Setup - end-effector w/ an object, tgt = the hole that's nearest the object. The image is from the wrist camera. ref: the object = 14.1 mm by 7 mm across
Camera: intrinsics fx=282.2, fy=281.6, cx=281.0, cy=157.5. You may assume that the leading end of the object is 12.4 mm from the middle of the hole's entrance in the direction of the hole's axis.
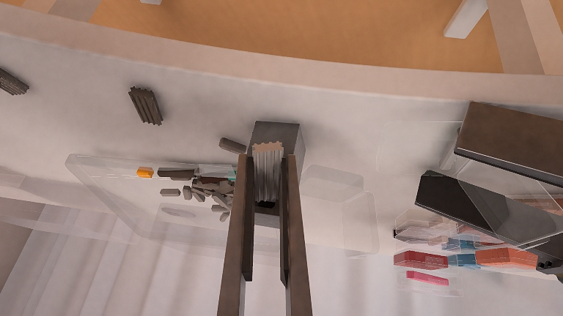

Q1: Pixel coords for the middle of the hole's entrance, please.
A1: [262, 198]
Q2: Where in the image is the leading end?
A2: [267, 196]
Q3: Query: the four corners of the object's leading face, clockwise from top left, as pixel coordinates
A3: [253, 192], [278, 189], [281, 199], [255, 202]
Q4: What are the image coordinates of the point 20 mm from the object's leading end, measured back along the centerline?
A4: [267, 170]
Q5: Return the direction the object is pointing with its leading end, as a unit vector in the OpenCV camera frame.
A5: [-0.04, 0.72, 0.69]
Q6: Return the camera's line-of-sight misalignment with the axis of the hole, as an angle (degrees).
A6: 23.4 degrees
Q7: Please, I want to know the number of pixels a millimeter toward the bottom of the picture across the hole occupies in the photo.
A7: 1.6
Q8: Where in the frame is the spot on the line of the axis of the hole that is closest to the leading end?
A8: [256, 191]
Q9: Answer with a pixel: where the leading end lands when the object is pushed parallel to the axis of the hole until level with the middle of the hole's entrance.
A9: [271, 202]
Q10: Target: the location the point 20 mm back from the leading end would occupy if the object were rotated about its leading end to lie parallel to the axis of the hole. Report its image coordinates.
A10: [257, 182]
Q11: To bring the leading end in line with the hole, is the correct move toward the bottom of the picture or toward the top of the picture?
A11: Up
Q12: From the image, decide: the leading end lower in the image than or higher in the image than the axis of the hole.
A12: Lower
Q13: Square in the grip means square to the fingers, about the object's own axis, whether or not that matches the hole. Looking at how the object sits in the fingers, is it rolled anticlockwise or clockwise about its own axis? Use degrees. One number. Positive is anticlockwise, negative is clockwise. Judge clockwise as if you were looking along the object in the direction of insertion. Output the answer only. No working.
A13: 10.6
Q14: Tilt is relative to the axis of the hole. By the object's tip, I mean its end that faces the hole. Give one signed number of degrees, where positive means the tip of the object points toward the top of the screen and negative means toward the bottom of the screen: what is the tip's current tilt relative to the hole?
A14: -19.7
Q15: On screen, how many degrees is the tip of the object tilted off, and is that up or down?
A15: 19.7°, down
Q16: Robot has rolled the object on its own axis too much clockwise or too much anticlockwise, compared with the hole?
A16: anticlockwise
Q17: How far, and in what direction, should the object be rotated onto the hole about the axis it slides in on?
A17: 25.1 degrees clockwise
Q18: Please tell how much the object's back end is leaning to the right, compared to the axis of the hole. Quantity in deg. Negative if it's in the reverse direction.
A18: 12.4
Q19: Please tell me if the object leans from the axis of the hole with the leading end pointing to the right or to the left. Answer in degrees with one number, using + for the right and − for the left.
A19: -12.4
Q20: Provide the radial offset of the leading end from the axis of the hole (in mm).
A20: 7 mm
